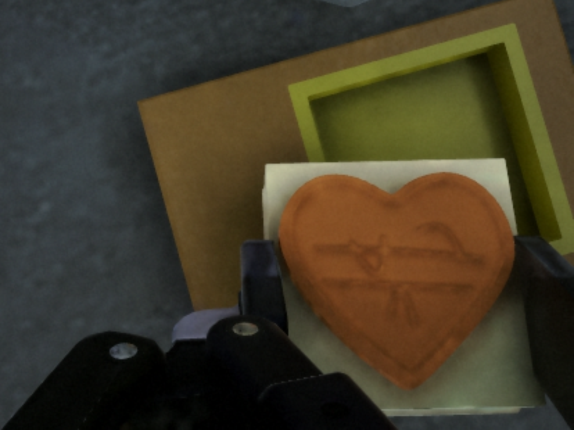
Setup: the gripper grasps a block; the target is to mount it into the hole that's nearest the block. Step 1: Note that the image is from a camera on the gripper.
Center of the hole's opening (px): (434, 167)
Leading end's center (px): (382, 296)
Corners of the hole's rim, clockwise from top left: (306, 96), (504, 41), (562, 238), (363, 294)
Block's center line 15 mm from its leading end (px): (395, 280)
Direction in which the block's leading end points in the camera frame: [0.01, 0.37, 0.93]
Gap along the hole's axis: 22.4 mm
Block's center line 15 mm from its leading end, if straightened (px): (397, 305)
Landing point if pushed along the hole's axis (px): (363, 285)
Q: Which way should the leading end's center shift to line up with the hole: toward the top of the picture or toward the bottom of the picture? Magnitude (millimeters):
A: 29.7 mm up
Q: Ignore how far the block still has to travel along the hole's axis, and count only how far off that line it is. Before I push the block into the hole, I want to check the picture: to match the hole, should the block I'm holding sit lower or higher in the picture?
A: higher
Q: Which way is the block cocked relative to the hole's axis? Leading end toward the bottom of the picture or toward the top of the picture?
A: Down
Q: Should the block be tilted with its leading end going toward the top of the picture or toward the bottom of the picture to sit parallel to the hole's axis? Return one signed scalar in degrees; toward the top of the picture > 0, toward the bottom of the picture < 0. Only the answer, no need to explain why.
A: 19.3
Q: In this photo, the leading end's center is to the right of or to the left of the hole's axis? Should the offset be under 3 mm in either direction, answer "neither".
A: Left
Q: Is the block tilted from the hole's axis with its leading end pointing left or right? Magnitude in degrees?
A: 0.7° right
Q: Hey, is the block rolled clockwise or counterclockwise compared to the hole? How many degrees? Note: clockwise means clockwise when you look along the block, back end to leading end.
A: 14.2° clockwise
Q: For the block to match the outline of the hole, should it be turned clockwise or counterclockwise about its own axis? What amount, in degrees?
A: 14.2° counterclockwise
